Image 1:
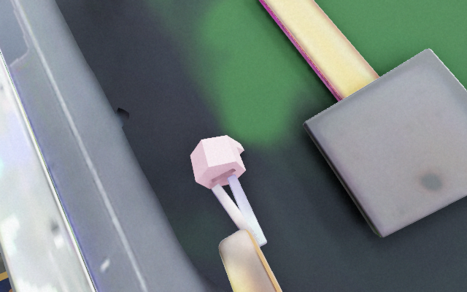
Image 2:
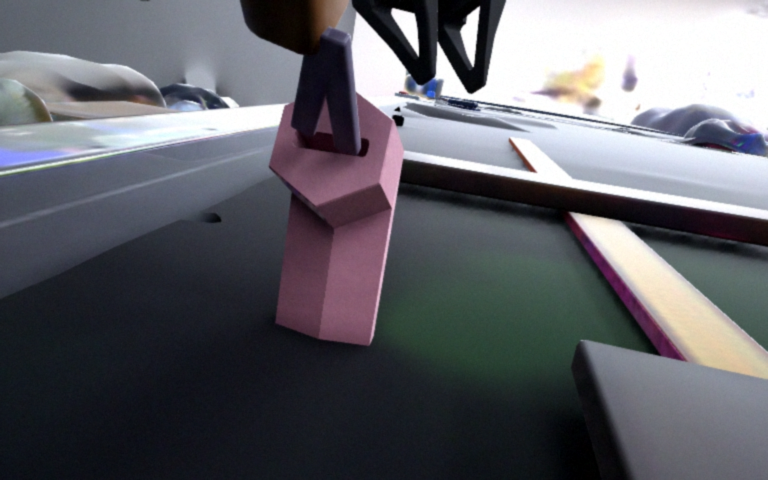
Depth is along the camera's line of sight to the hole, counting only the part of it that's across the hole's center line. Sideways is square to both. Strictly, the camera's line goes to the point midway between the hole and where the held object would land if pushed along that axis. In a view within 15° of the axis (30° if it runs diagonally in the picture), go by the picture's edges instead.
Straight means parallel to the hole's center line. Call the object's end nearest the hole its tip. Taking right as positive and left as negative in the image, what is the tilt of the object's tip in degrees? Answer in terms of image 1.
-8°

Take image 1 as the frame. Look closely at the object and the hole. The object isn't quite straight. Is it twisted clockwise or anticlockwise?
clockwise

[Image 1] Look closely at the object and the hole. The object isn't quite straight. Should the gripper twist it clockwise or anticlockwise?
anticlockwise

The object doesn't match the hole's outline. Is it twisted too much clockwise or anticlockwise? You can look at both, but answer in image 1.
clockwise

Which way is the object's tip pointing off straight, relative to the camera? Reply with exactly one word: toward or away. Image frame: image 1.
away
